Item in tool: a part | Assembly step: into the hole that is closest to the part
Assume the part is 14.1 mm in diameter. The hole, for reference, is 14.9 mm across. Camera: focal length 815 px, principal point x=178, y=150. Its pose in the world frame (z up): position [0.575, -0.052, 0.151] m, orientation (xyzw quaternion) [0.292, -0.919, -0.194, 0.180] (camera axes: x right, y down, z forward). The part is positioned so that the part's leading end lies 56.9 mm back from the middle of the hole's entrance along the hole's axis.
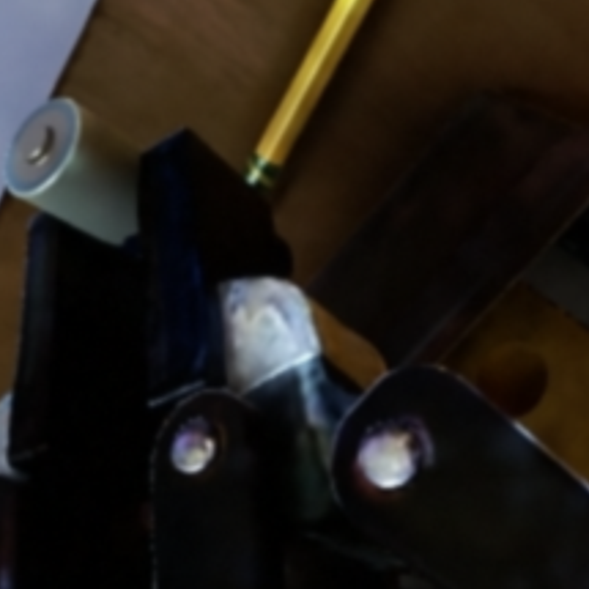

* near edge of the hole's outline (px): x=542, y=397
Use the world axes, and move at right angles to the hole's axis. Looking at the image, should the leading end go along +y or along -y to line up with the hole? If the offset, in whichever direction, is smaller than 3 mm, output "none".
-y
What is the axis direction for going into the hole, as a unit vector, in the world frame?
[-1.00, 0.00, 0.00]
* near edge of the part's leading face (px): x=287, y=289
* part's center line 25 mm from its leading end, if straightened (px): x=140, y=206
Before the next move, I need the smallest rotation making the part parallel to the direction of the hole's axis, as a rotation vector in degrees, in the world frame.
[0, 13, 6]
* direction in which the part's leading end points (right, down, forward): [0.63, 0.43, 0.65]
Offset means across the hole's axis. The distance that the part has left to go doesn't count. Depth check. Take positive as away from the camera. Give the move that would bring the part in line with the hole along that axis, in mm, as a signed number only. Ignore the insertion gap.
-8
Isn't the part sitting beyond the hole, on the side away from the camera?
Yes
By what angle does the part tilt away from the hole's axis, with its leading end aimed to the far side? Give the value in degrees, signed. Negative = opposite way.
14
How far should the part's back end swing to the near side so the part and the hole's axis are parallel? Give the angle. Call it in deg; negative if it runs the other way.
-14
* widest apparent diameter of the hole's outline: 79 px
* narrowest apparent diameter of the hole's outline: 70 px
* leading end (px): x=258, y=272
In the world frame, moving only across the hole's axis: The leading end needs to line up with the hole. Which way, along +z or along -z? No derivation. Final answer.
+z
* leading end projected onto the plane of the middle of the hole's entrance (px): x=466, y=387
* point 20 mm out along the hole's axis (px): x=445, y=341
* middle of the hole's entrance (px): x=510, y=379
